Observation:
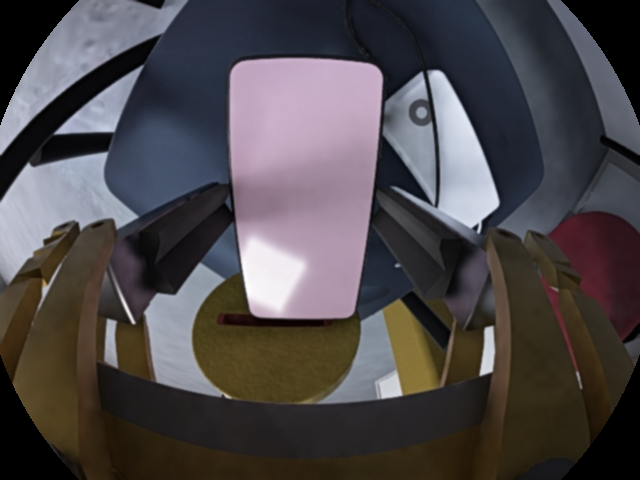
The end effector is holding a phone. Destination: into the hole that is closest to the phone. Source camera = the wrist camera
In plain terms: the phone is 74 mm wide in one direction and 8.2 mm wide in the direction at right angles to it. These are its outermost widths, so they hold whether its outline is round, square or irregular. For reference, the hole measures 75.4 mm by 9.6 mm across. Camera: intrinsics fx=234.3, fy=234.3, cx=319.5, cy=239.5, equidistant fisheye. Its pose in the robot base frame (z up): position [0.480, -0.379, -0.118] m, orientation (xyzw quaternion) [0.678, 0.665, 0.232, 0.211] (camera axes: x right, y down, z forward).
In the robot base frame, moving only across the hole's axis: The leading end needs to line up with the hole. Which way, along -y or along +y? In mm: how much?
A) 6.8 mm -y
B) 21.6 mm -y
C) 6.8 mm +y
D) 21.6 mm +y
B

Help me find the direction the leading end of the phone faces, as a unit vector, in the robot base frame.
[0.99, -0.06, 0.15]

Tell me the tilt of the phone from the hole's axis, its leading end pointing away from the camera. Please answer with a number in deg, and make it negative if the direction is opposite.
-8

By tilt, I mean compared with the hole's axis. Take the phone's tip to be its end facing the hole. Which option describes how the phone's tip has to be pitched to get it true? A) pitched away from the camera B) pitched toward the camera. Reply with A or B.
A

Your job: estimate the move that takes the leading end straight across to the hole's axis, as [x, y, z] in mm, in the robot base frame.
[0.0, -21.6, 0.4]

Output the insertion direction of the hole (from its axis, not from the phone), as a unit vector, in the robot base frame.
[1.00, 0.00, 0.00]

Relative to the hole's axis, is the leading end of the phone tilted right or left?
Left

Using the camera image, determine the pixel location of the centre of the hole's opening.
(272,320)

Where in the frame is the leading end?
(302,317)

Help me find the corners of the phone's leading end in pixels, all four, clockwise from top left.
(256,311), (348,312), (350,320), (254,319)

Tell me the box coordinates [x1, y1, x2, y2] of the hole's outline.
[222, 314, 325, 326]

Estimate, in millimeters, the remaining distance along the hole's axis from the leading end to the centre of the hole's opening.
4.2 mm

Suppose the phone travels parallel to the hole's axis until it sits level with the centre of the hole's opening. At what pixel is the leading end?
(302,320)

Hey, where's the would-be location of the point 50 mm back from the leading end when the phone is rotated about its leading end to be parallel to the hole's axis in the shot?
(296,263)
